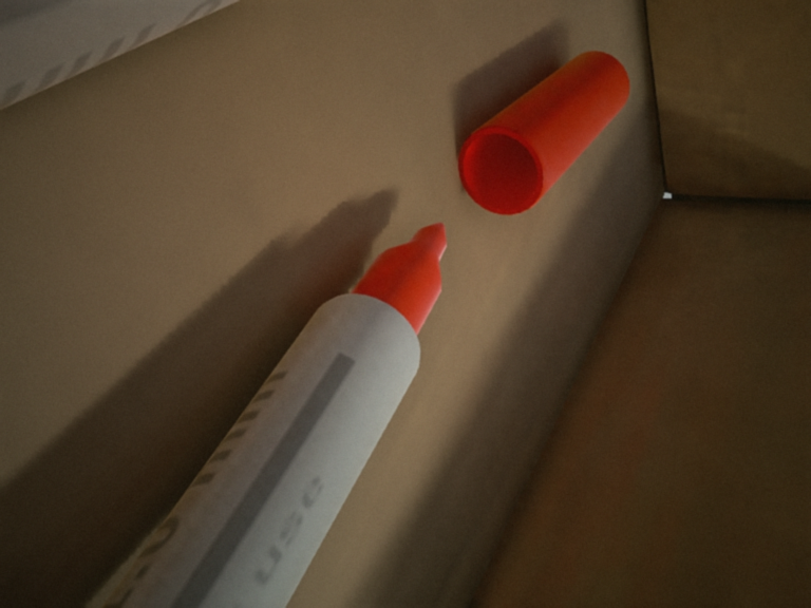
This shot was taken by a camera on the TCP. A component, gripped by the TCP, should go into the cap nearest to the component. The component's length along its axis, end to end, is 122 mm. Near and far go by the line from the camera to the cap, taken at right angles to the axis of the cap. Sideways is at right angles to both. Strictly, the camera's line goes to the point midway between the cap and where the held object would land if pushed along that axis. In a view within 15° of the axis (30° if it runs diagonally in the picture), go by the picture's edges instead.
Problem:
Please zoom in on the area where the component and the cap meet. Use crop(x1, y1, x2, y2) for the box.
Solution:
crop(240, 70, 580, 410)
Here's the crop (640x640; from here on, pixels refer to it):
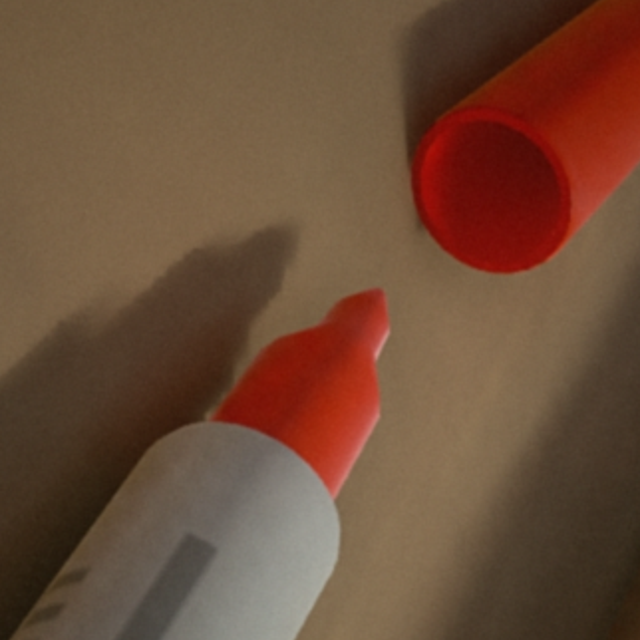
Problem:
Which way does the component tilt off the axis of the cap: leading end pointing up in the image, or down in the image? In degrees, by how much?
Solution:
10° up
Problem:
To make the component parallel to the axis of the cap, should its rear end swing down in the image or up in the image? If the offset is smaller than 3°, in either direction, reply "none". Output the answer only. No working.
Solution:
up
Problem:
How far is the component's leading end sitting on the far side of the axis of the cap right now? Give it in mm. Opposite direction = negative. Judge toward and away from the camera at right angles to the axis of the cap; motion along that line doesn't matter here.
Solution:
0.4
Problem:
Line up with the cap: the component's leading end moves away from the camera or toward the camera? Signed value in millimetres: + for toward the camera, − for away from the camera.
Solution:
0.4
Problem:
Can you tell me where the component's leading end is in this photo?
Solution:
[377, 294]
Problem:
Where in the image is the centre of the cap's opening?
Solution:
[489, 193]
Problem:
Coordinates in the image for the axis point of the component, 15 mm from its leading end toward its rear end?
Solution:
[280, 446]
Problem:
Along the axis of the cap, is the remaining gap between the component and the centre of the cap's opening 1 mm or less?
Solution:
no
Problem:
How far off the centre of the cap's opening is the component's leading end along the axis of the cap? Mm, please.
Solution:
16.0 mm
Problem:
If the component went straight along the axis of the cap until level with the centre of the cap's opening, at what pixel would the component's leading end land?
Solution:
[486, 196]
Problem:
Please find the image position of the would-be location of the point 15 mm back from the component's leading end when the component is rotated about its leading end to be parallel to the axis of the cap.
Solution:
[251, 408]
